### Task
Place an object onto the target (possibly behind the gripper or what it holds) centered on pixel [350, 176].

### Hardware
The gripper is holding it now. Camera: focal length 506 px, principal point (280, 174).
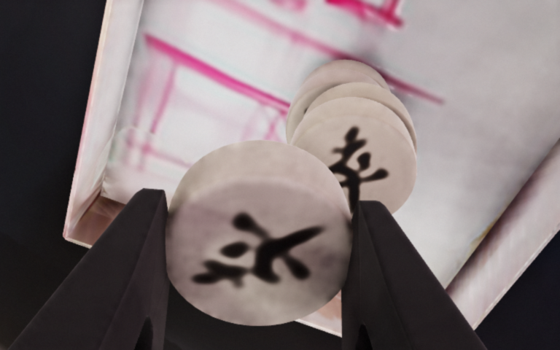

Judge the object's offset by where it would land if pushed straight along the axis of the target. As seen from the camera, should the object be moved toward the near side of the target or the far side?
far
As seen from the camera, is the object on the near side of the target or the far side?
near
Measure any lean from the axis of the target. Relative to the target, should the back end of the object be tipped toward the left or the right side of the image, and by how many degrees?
Toward the left side, 7 degrees
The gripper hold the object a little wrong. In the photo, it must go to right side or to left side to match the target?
Right side
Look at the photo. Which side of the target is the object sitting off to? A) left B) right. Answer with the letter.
A
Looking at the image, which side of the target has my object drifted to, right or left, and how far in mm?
Left, 15 mm
